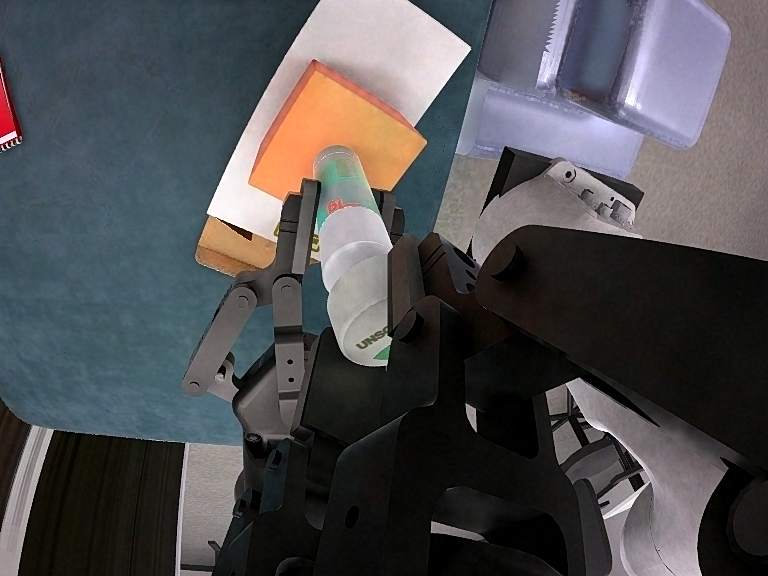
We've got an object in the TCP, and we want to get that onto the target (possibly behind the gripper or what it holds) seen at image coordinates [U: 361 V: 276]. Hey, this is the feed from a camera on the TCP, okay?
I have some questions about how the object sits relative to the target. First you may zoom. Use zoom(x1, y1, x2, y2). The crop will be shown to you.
zoom(280, 220, 440, 380)
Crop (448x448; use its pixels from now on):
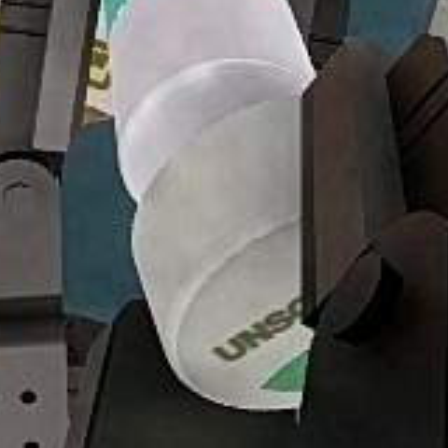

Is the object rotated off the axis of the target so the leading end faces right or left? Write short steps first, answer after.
Leading end at (282, 213)
10 mm back along its center line: (314, 285)
If it were straight, that would be at (300, 280)
The difference has a component of 11.8 px right
At about 10.42 px/mm, that's 11.8 / 10.42 = 1.1 mm
Its rear end leans asin(1.1 / 10) = 6° that way, so its leading end points left
Answer: left

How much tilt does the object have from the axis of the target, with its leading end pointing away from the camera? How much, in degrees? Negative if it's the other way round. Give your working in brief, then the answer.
Leading end at (282, 213)
10 mm back along its center line: (314, 285)
If it were straight, that would be at (300, 280)
The difference has a component of 9.2 px away from the camera
At about 7.35 px/mm, that's 9.2 / 7.35 = 1.3 mm
Its rear end leans asin(1.3 / 10) = 7° that way, so its leading end points toward the camera
Answer: -7

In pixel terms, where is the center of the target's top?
(229, 157)

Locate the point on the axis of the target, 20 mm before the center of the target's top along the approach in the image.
(256, 279)

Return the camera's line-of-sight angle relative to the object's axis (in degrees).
49

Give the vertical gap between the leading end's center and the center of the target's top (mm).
12.5

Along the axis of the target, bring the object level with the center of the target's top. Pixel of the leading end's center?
(263, 141)

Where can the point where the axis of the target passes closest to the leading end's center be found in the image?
(245, 230)
